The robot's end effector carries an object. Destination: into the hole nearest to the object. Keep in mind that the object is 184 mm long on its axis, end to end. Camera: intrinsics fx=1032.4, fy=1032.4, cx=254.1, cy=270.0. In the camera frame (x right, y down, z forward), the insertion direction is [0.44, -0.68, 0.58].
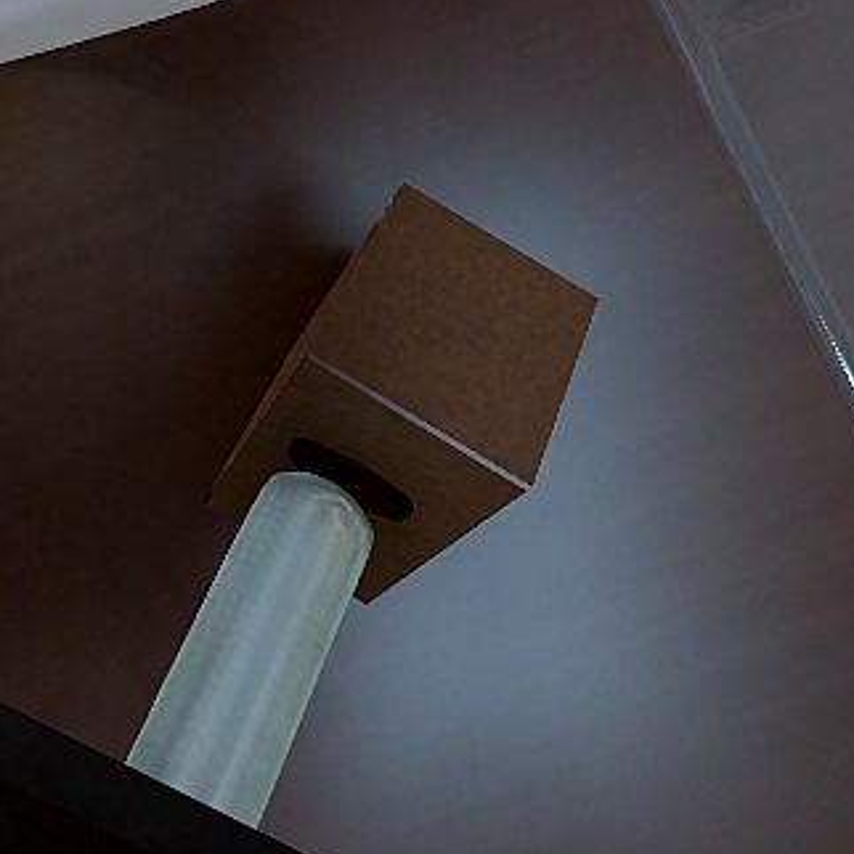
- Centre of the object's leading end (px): (329, 491)
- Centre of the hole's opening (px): (349, 480)
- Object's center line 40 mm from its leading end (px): (231, 699)
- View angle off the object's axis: 39.9°
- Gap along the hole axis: 3.1 mm
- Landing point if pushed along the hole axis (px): (337, 474)

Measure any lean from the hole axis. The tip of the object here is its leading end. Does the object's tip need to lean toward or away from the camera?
It needs to lean toward the camera.

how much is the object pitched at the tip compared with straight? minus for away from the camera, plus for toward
-22.8°
